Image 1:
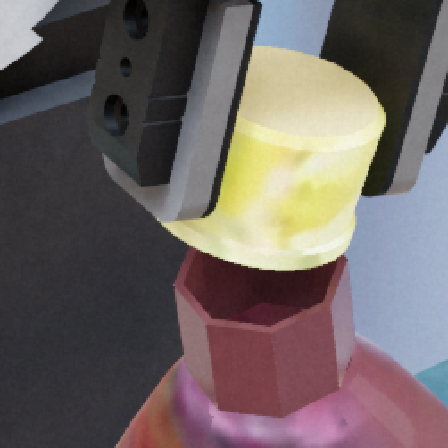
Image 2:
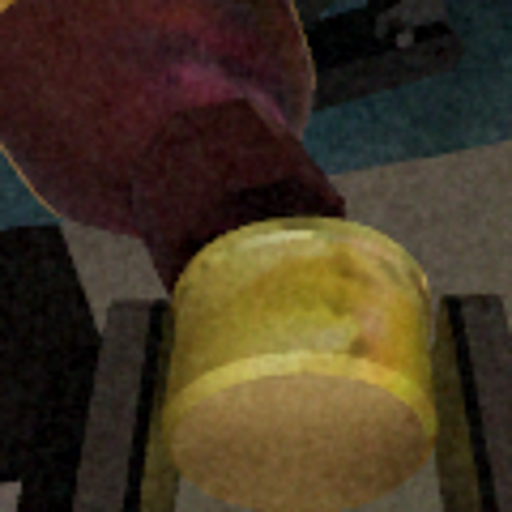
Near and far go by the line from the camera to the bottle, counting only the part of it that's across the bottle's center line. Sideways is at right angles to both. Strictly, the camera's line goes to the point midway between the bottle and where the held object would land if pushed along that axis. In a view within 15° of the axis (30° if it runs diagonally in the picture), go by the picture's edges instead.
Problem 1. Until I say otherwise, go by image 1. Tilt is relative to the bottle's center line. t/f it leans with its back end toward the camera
false

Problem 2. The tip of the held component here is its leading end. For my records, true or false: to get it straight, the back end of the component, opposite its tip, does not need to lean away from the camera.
True

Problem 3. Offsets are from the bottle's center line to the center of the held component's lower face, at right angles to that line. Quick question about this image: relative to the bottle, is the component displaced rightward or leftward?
It's displaced leftward.

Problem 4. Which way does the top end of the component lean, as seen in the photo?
Right

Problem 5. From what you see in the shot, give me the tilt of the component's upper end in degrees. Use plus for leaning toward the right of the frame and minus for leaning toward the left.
20.5°

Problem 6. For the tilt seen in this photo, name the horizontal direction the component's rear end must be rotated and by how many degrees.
Left, 20.5°
